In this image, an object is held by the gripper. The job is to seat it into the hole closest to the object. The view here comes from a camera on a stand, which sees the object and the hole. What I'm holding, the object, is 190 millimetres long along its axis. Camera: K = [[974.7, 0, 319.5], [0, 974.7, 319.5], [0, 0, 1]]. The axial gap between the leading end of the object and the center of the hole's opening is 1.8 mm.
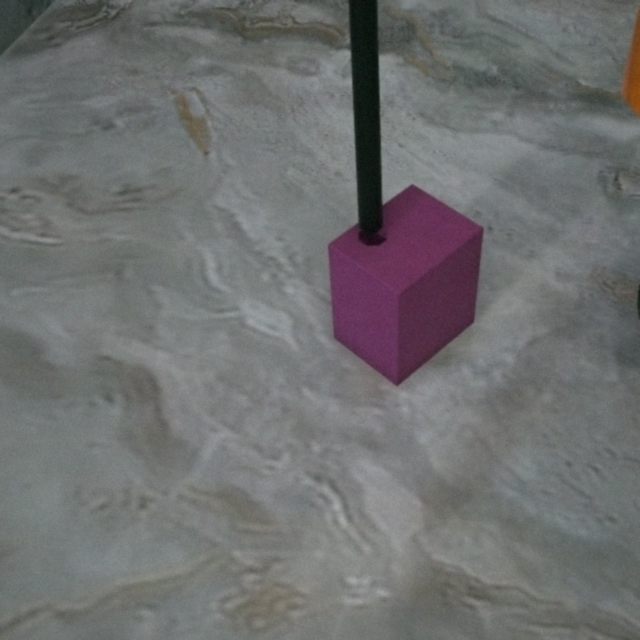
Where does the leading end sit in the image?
(370, 228)
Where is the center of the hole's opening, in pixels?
(372, 235)
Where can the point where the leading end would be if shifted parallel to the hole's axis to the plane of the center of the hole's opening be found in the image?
(371, 232)
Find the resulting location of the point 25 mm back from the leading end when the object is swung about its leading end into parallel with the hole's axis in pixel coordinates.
(370, 169)
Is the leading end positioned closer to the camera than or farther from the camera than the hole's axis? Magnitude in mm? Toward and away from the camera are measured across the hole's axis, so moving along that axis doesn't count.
2 mm farther
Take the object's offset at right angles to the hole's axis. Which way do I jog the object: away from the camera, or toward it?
toward
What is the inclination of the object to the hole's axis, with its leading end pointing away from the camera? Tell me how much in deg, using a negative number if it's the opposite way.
-8
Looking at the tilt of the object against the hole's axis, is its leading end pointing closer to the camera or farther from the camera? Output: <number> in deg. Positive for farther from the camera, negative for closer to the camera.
-8
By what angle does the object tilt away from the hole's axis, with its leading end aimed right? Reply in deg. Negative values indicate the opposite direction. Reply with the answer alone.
1
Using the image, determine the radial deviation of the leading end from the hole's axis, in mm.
2
